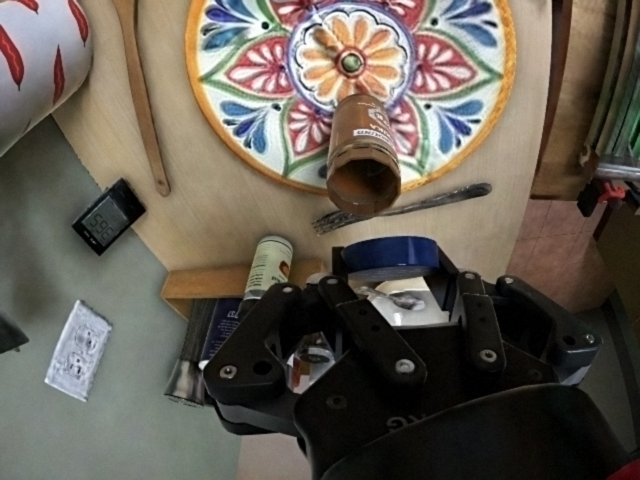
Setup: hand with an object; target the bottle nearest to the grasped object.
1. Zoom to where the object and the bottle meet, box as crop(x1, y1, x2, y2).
crop(320, 130, 530, 340)
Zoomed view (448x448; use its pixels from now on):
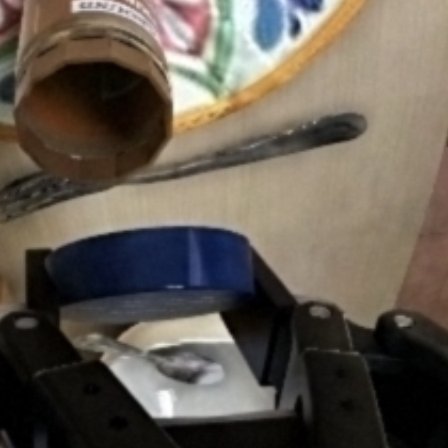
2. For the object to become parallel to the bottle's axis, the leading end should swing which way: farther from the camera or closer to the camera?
Farther
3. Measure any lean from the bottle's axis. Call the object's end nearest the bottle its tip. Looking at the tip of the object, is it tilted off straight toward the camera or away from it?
Toward
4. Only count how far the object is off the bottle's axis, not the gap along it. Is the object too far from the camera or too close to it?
Too far from the camera, by 11.9 mm.
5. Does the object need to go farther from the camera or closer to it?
Closer to the camera, by 11.9 mm.
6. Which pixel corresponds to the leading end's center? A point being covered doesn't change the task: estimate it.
(147, 254)
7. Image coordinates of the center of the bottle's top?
(94, 125)
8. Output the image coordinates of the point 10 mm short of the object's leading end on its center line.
(151, 294)
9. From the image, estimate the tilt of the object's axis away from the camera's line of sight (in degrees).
77 degrees
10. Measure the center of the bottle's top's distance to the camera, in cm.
17.8 cm
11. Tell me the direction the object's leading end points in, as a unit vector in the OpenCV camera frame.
[-0.03, -0.96, 0.27]
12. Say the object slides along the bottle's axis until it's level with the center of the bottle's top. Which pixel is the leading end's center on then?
(137, 155)
